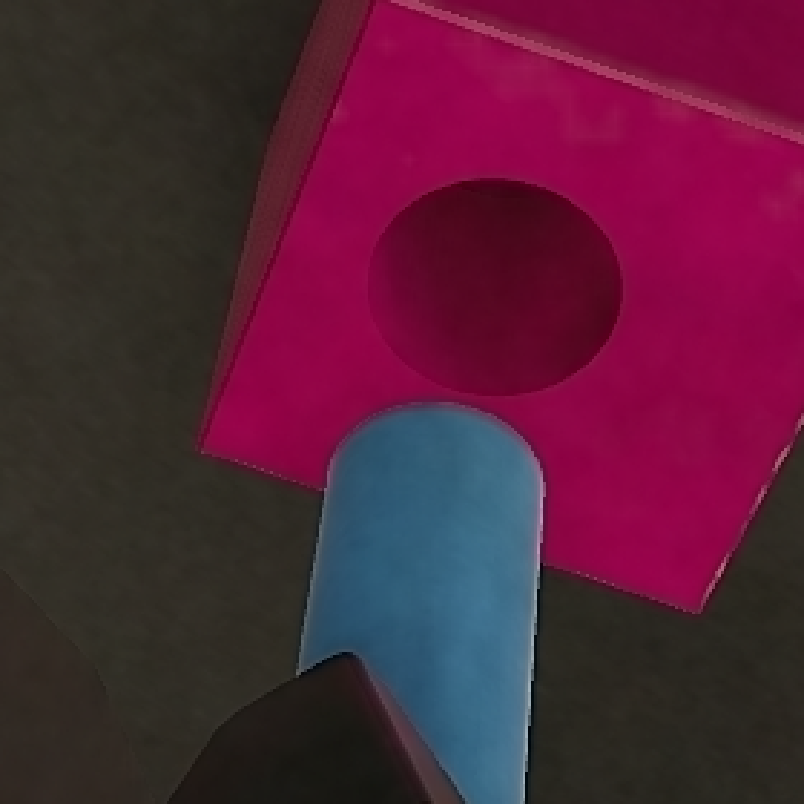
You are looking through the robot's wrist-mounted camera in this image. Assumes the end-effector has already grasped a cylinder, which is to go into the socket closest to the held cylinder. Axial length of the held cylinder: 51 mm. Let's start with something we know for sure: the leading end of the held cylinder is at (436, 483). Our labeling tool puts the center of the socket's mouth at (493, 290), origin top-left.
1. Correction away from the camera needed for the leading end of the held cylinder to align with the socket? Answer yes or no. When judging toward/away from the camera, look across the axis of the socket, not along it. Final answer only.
no

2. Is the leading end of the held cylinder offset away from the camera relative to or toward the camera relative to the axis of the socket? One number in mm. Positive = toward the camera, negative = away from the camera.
-2.6

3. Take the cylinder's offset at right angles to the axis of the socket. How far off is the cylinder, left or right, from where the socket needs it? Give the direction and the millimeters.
2.7 mm left

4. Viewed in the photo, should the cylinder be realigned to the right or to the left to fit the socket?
Right

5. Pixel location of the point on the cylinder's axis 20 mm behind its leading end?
(416, 666)

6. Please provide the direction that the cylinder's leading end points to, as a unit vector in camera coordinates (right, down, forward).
[0.10, -0.58, 0.81]

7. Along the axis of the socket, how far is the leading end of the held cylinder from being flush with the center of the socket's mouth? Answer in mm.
22.5 mm

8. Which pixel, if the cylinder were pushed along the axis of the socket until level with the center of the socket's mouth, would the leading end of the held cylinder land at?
(457, 312)

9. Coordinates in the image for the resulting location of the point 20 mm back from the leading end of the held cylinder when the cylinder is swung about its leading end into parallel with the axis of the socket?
(415, 662)
